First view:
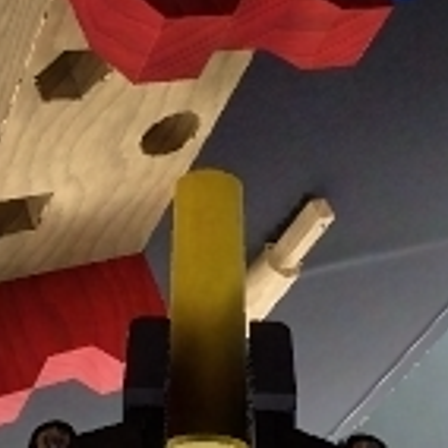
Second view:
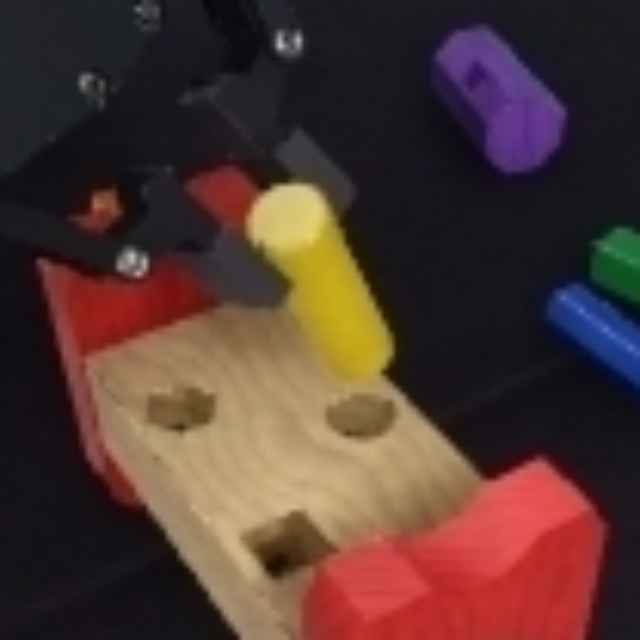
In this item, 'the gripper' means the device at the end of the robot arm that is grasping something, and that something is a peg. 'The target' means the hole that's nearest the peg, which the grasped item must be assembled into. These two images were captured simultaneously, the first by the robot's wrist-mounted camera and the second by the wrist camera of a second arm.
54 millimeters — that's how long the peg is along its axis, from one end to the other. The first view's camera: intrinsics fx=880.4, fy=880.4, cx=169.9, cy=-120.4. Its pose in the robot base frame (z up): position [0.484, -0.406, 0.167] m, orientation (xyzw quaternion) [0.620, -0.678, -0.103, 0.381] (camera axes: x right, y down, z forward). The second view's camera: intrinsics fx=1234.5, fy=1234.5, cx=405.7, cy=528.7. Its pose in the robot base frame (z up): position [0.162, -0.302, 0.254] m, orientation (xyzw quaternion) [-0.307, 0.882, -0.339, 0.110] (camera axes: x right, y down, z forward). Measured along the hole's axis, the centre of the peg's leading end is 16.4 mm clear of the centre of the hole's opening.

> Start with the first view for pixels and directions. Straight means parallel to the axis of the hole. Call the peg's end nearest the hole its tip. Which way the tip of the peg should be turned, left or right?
It should be turned to the left.
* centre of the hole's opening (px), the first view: (171, 134)
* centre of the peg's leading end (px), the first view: (208, 183)
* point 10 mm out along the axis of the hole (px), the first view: (187, 168)
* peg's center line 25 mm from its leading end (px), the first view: (207, 294)
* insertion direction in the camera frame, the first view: [-0.39, -0.61, 0.69]
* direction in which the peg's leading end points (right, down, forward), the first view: [0.04, -0.67, 0.74]
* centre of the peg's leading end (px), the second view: (359, 352)
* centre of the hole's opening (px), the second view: (361, 415)
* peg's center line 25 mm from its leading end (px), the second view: (328, 295)
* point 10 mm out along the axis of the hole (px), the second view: (360, 383)
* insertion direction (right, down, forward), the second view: [-0.01, 0.67, 0.75]
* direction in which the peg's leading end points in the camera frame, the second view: [0.22, 0.34, 0.91]
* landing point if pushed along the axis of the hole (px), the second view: (360, 406)
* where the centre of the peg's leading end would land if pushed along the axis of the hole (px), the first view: (180, 126)
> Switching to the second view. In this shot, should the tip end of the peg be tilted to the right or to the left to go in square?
It should be tilted to the left.
